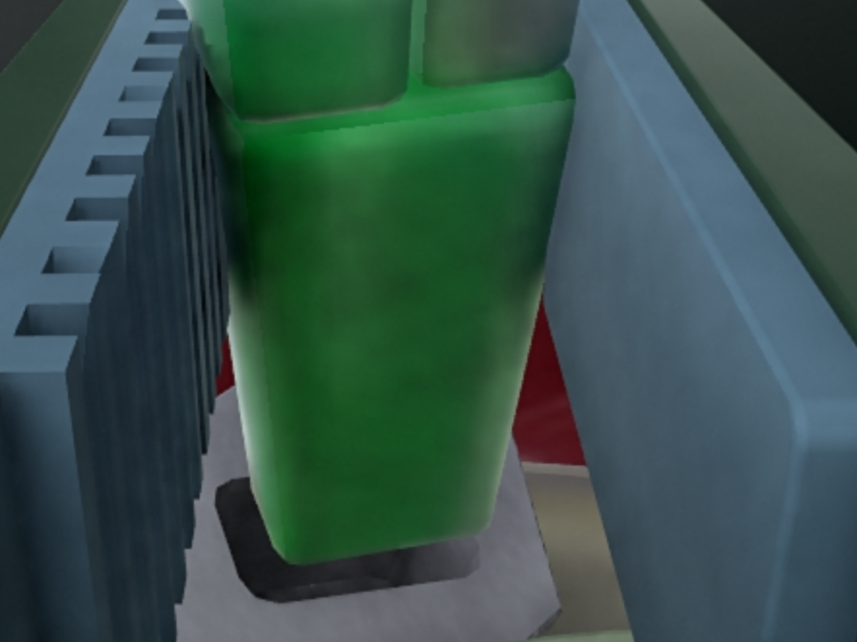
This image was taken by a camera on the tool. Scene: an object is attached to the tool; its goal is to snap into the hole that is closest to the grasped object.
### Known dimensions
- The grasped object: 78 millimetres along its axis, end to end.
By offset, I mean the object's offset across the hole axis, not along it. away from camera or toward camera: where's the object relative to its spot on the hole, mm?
away from camera, 1 mm

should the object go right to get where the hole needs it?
no

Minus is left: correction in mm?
-2 mm

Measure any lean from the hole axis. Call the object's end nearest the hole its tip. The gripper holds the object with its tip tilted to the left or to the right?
The tip is tilted to the right.

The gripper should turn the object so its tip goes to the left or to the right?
So the tip goes to the left.

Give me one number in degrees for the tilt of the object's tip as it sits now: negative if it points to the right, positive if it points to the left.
-6°
